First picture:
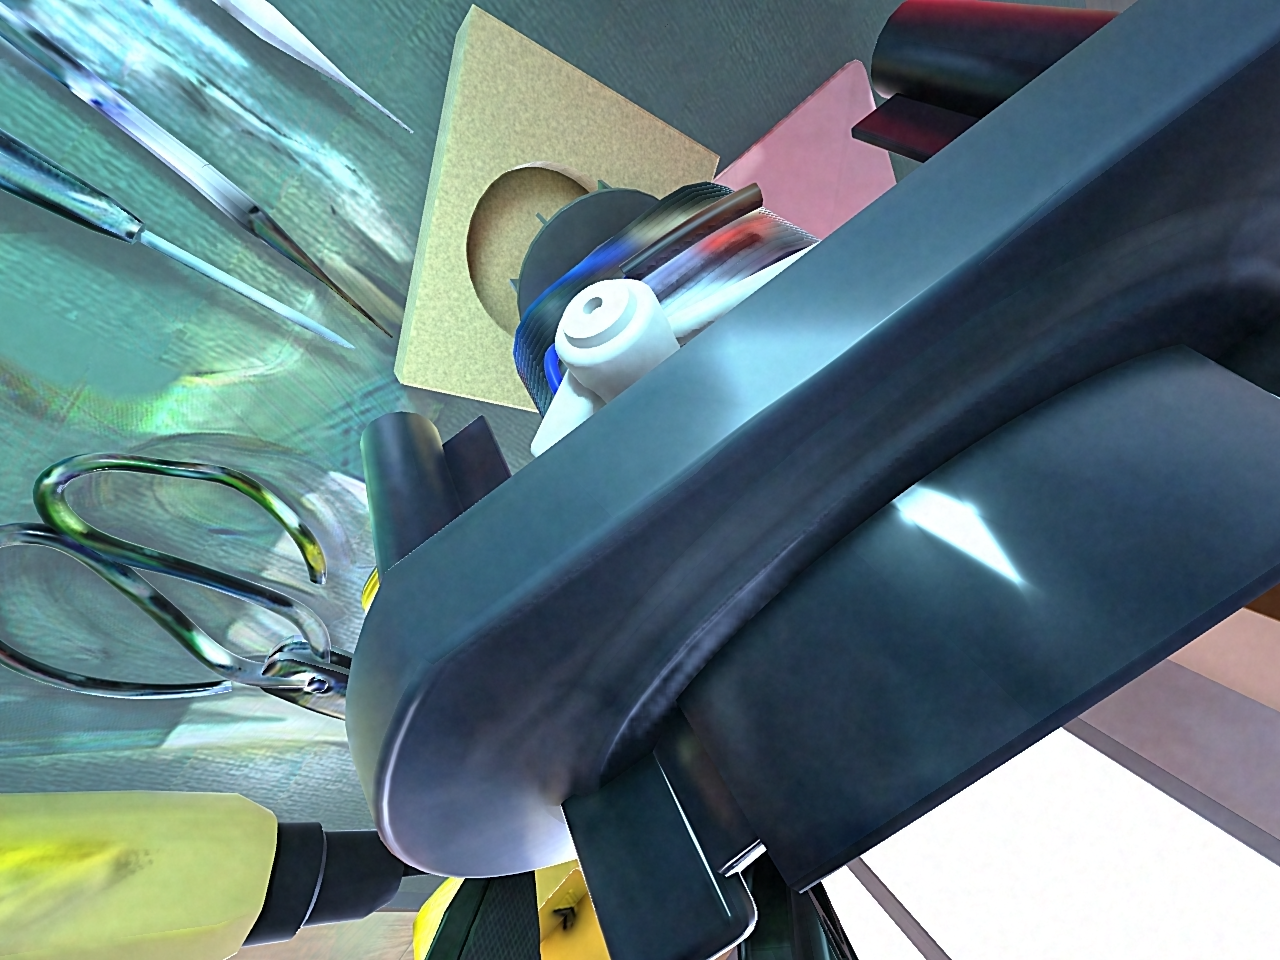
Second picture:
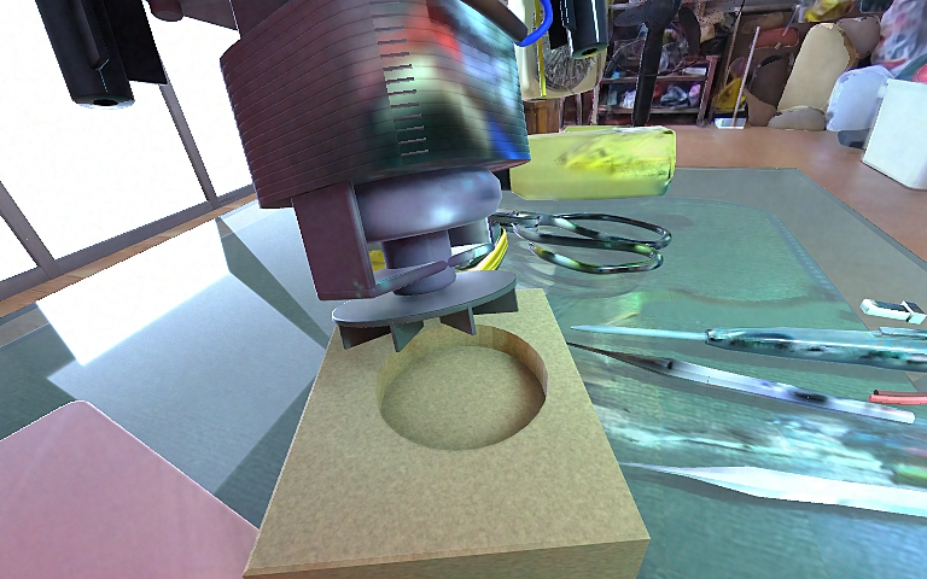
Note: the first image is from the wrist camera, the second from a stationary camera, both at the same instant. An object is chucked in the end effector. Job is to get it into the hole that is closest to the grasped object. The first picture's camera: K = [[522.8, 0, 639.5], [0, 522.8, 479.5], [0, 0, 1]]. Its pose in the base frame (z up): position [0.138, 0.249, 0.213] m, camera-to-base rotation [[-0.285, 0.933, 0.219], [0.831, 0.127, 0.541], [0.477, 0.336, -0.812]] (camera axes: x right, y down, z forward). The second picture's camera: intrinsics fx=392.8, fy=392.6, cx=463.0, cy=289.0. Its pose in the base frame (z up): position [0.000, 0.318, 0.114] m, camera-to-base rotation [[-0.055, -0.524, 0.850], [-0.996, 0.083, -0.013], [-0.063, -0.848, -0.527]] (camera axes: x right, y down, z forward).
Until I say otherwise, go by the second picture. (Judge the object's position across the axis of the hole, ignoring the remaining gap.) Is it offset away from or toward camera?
Away

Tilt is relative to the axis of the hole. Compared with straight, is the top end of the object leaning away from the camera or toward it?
Away

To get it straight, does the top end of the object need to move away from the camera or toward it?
Toward

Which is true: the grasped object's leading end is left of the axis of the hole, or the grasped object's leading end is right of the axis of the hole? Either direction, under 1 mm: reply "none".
left

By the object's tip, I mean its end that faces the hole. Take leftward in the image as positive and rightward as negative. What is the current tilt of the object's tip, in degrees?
-5°
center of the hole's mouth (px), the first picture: (555, 261)
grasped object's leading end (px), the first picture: (600, 281)
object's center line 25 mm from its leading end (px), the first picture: (630, 313)
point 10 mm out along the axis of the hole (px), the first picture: (565, 261)
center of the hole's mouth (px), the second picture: (460, 375)
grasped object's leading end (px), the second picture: (430, 317)
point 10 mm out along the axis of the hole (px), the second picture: (459, 356)
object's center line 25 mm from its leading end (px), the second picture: (416, 250)
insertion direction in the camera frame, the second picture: [0.06, 0.85, 0.53]
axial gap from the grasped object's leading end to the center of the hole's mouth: 25.8 mm
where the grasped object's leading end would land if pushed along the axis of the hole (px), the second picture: (437, 370)
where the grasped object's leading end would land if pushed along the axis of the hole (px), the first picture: (573, 280)

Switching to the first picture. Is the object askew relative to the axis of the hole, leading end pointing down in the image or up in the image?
up

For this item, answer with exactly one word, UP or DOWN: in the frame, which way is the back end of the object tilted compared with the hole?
DOWN
